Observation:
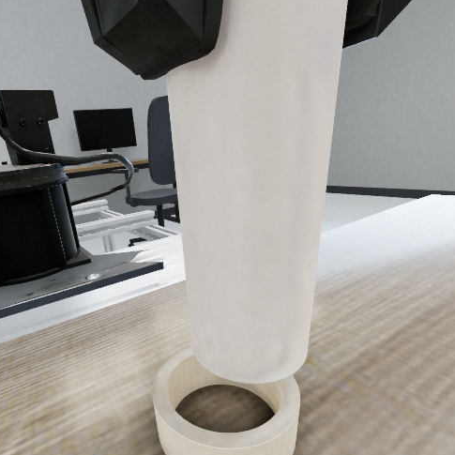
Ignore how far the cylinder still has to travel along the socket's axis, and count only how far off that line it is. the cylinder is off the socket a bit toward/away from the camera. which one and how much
away, 1.8 mm

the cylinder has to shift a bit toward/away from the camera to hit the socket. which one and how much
toward, 1.8 mm

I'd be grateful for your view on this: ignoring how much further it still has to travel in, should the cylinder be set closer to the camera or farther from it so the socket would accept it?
closer

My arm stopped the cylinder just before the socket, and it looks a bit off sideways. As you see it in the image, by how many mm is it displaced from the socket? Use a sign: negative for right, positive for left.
-6.6 mm

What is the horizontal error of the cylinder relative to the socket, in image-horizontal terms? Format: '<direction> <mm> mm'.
right 6.6 mm
